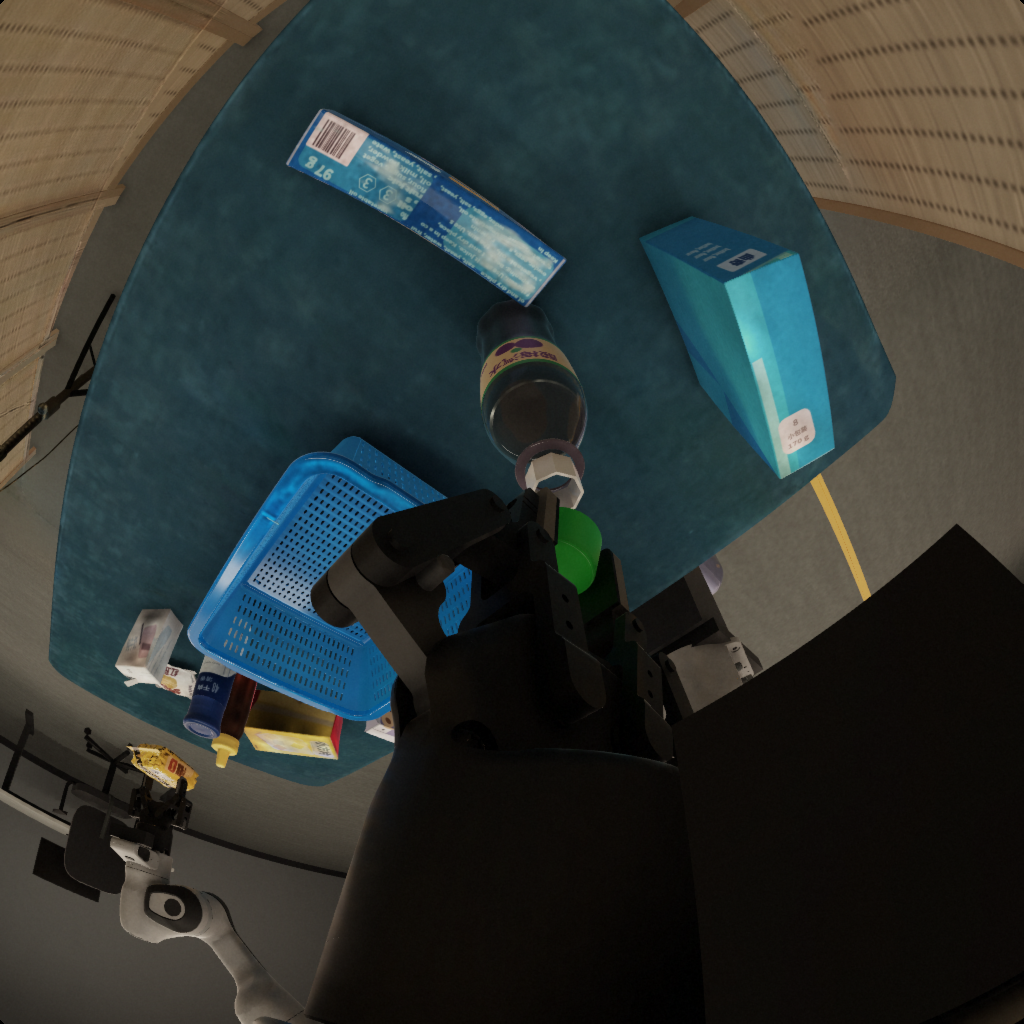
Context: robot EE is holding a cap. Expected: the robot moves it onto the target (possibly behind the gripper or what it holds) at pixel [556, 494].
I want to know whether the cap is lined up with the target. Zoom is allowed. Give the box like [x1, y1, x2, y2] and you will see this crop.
[470, 400, 650, 580]
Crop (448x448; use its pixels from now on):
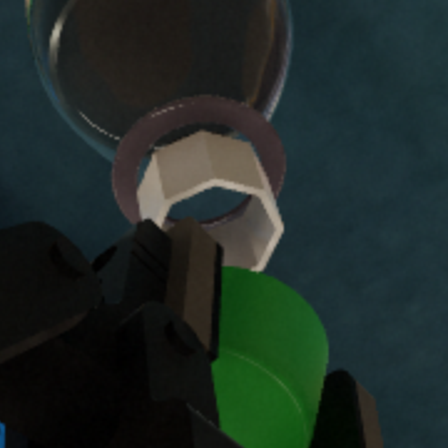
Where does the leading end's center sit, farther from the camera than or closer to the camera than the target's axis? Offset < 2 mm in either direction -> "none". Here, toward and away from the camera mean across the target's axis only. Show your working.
Leading end at [233, 345], target at [215, 236]
Gap along the axis ≈ 32.1 mm
Pushed straight on, it lands at [204, 226]
Its miss has a component of 12.4 px closer to the camera
Scale that way ≈ 4.38 px/mm
Offset = 12.4 / 4.38 = 2.8 mm
=> Closer
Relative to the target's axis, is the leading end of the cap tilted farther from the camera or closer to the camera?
Farther
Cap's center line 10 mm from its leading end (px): [221, 384]
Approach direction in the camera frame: [-0.08, -0.62, 0.78]
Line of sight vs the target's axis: 38 degrees
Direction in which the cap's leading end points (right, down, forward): [0.26, -0.57, 0.78]
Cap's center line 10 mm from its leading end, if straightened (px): [243, 388]
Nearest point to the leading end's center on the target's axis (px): [245, 355]
